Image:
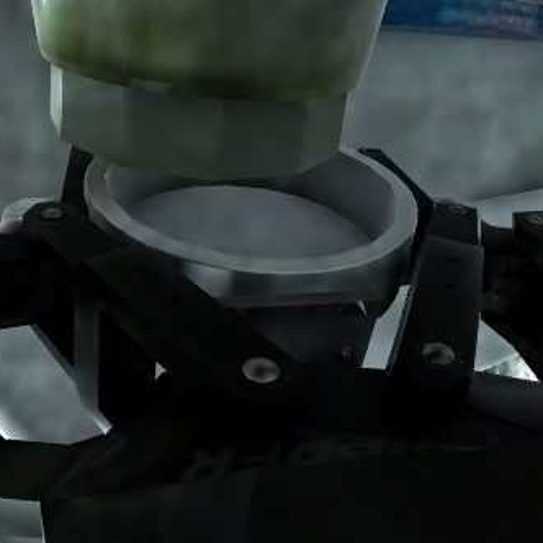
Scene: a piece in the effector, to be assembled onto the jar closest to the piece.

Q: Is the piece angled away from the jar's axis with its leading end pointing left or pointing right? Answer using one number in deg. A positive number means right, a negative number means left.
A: -1
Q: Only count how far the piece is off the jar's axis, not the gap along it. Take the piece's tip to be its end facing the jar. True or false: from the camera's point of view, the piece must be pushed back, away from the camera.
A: True
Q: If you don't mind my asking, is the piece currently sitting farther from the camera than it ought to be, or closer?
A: closer
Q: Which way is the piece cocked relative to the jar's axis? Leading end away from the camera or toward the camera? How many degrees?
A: Toward, 1°
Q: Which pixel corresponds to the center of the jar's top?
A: [195, 123]
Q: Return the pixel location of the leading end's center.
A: [253, 180]
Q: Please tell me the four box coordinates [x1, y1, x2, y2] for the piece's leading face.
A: [84, 123, 418, 272]
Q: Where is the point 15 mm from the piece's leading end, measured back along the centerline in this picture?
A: [245, 238]
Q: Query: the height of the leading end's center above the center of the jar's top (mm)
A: 8 mm
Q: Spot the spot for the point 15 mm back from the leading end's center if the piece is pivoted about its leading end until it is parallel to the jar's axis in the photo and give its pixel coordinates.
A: [244, 239]
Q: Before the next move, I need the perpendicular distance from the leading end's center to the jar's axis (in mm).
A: 19 mm
